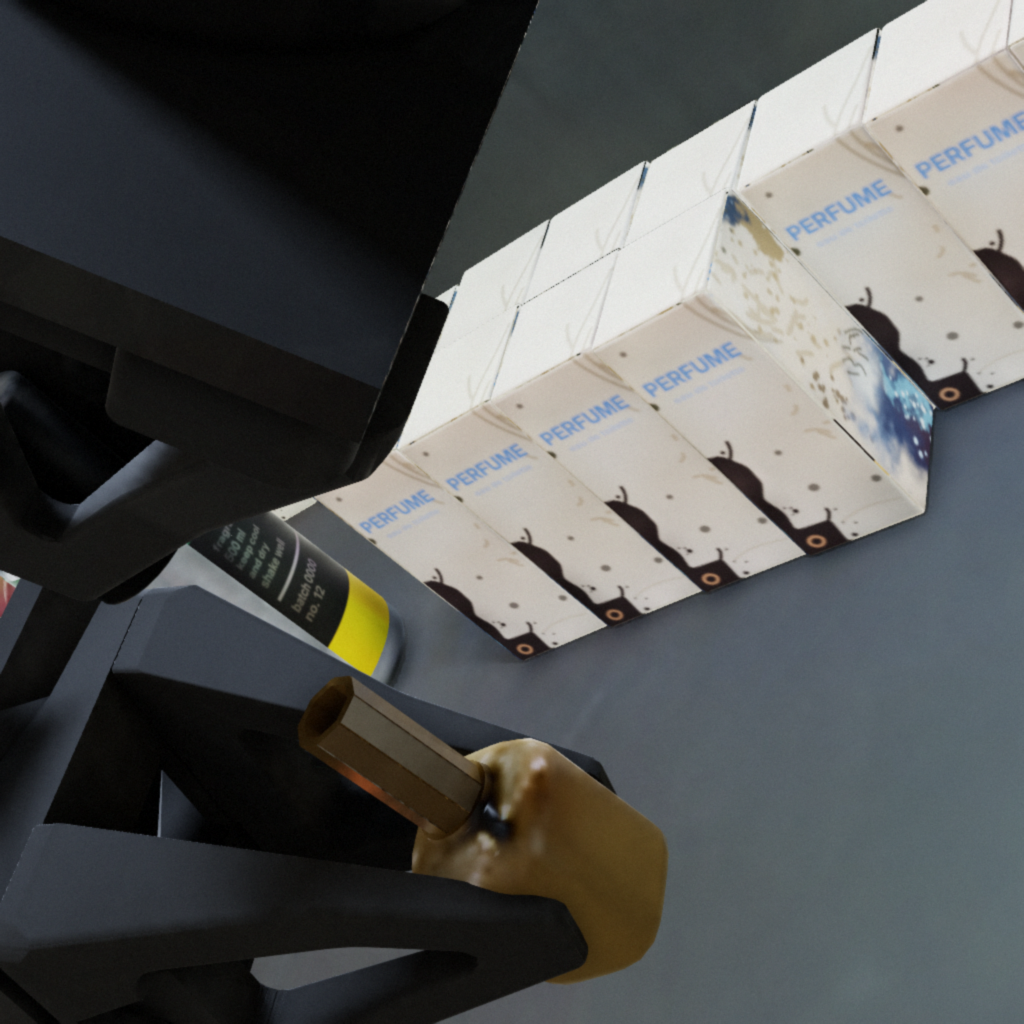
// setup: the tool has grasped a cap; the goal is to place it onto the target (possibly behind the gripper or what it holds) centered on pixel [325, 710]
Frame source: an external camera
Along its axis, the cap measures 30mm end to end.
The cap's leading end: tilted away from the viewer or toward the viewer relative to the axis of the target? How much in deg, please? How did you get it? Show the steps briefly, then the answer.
If it were straight, the cap would be seen about 72° from end-on
It's seen about 70° from end-on
Its back end leans 72 - 70 = 2° toward the viewer, so its leading end points away from the viewer
=> Away, 2°
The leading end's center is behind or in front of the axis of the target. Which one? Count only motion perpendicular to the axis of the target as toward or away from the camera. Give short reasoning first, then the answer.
Leading end at (147, 559), target at (325, 710)
Gap along the axis ≈ 33.3 mm
Pushed straight on, it lands at (333, 693)
Its miss has a component of 3.8 px away from the viewer
Scale that way ≈ 3.1 px/mm
Offset = 3.8 / 3.1 = 1.2 mm
=> Behind
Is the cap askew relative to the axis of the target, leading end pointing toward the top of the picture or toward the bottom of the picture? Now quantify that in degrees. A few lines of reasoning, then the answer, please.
Leading end at (147, 559)
10 mm back along its center line: (89, 512)
If it were straight, that would be at (86, 515)
The difference has a component of 3.8 px toward the top of the picture
At about 7.89 px/mm, that's 3.8 / 7.89 = 0.5 mm
Its back end leans asin(0.5 / 10) = 3° that way, so its leading end points toward the bottom of the picture
=> Down, 3°
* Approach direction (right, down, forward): [0.68, 0.58, 0.45]
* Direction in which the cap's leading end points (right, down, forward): [0.64, 0.61, 0.47]
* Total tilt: 3°
